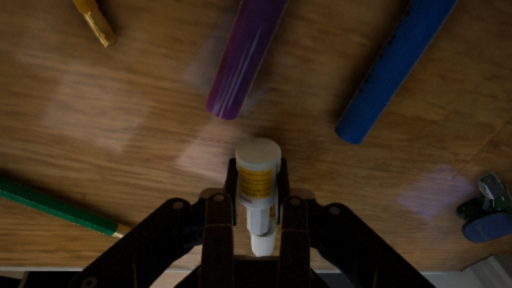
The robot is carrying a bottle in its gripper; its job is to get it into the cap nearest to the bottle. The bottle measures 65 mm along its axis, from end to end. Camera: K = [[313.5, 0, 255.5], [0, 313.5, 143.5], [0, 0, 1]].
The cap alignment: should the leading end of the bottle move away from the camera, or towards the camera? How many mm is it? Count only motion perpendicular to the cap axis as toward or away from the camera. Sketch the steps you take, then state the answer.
Leading end at (258, 226), cap at (263, 225)
Gap along the axis ≈ 8.5 mm
Pushed straight in, it lands at (258, 233)
Its miss has a component of 8.6 px towards the camera
Scale that way ≈ 1.22 px/mm
Offset = 8.6 / 1.22 = 7.0 mm
So: away, 7.0 mm

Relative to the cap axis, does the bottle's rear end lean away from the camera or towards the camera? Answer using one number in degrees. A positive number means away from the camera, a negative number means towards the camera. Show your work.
If it were straight, the bottle would be seen about 35° from end-on
It's seen about 40° from end-on
Its rear end leans 40 - 35 = 5° away from the camera, so its leading end points towards the camera
So: 5
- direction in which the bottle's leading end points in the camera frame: [0.00, 0.81, 0.58]
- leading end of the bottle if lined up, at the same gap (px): (263, 217)
